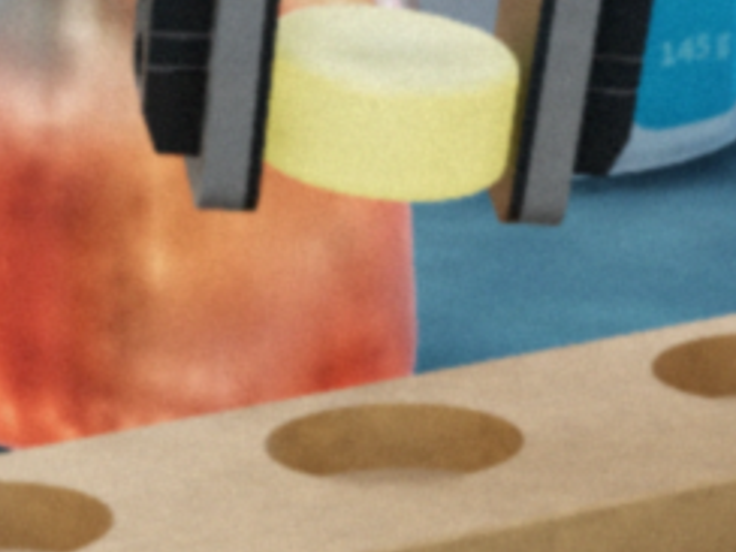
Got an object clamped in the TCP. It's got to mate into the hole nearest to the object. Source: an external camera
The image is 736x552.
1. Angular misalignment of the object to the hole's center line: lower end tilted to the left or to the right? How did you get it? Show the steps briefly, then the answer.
Lower end at (376, 158)
10 mm back along its center line: (387, 75)
If it were straight, that would be at (374, 72)
The difference has a component of 13.0 px to the right
At about 8.85 px/mm, that's 13.0 / 8.85 = 1.5 mm
Its top leans asin(1.5 / 10) = 9° that way, so its lower end points to the left
=> left
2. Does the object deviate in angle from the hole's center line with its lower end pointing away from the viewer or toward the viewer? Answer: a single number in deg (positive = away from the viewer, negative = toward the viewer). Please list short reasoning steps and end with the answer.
Lower end at (376, 158)
10 mm back along its center line: (387, 75)
If it were straight, that would be at (374, 72)
The difference has a component of 1.9 px toward the viewer
At about 2.07 px/mm, that's 1.9 / 2.07 = 0.9 mm
Its top leans asin(0.9 / 10) = 5° that way, so its lower end points away from the viewer
=> 5
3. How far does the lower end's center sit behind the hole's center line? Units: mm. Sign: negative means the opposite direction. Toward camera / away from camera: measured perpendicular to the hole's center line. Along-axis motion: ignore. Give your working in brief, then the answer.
Lower end at (376, 158), hole at (394, 441)
Gap along the axis ≈ 35.2 mm
Pushed straight in, it lands at (382, 452)
Its miss has a component of 10.8 px toward the viewer
Scale that way ≈ 2.64 px/mm
Offset = 10.8 / 2.64 = 4.1 mm
=> -4.1
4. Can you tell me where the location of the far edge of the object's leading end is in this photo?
(377, 115)
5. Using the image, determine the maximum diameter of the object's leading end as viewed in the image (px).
258
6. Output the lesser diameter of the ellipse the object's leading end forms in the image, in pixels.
86
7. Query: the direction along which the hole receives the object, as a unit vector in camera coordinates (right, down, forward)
[0.02, 0.95, 0.32]
